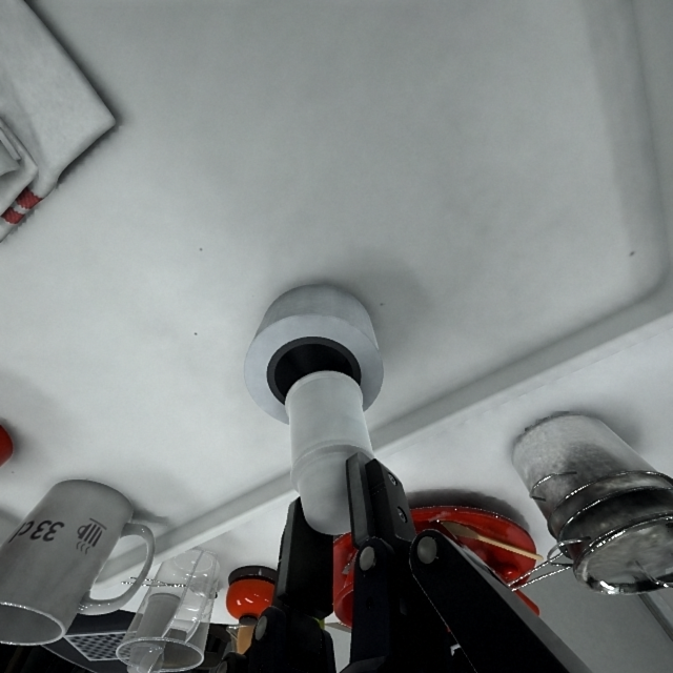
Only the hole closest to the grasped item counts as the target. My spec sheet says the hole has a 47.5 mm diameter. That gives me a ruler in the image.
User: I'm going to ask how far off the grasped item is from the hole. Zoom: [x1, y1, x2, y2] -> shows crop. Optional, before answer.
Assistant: [210, 290, 480, 560]
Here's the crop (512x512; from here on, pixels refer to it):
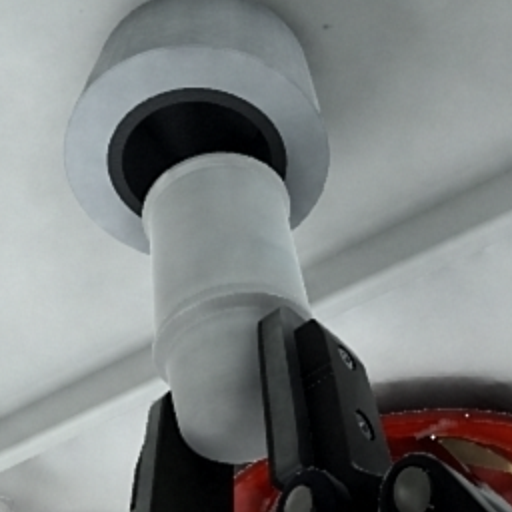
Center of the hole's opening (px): (197,166)
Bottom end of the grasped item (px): (216,211)
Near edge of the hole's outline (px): (199,101)
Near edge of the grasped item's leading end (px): (220,151)
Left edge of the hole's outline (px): (121,163)
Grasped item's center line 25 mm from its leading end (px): (225,272)
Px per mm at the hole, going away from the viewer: 2.6
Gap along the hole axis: 7.9 mm
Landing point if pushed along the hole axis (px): (217,195)
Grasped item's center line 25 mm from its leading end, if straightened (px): (215,270)
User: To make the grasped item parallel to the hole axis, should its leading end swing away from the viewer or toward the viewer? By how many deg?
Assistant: 1° away
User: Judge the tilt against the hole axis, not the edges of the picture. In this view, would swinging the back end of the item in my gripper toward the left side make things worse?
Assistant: No
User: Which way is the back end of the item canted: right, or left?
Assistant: It's canted right.
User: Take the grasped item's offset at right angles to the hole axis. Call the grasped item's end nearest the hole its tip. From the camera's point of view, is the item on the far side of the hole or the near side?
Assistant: The far side
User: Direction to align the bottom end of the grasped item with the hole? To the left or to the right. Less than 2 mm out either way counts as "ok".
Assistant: Left
